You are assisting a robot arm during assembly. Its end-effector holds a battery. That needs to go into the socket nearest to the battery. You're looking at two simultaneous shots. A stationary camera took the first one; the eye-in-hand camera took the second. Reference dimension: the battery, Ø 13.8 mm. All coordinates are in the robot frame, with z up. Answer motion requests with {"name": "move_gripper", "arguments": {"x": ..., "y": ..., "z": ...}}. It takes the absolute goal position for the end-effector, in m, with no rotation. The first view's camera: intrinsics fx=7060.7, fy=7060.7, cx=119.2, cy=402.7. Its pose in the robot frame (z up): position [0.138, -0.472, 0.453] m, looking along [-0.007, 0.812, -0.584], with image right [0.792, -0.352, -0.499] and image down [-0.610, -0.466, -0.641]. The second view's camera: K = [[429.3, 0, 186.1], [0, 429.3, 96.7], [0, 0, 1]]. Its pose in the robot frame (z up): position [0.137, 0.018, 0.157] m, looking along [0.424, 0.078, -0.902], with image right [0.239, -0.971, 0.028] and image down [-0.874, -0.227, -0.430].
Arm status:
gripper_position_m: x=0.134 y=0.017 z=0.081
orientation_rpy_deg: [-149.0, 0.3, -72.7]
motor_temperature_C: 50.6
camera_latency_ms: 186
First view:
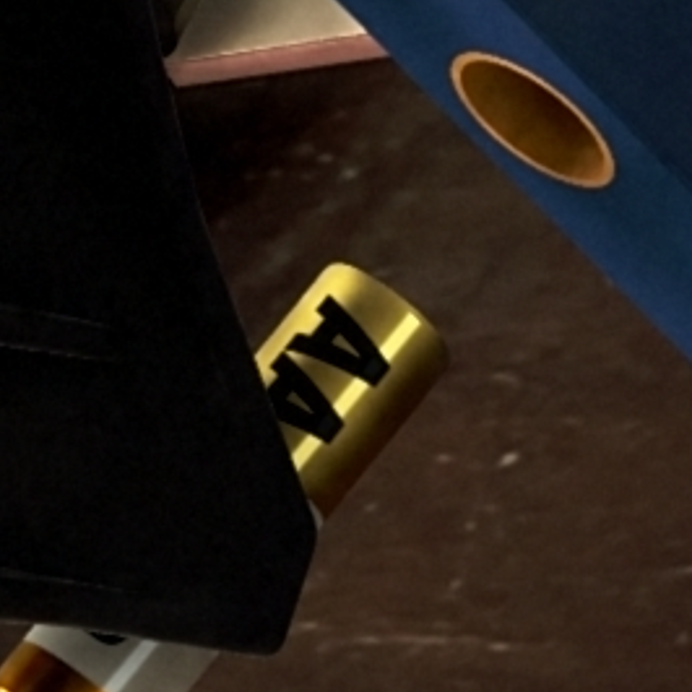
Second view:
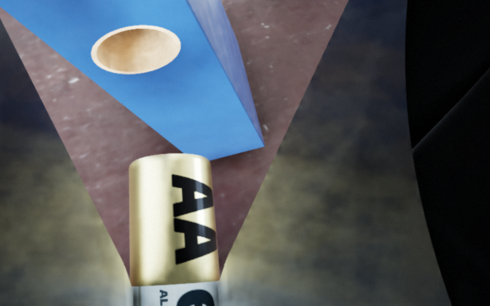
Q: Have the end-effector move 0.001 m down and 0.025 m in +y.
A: {"name": "move_gripper", "arguments": {"x": 0.134, "y": 0.042, "z": 0.080}}
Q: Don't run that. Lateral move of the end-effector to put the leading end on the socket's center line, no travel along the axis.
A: {"name": "move_gripper", "arguments": {"x": 0.133, "y": 0.020, "z": 0.079}}
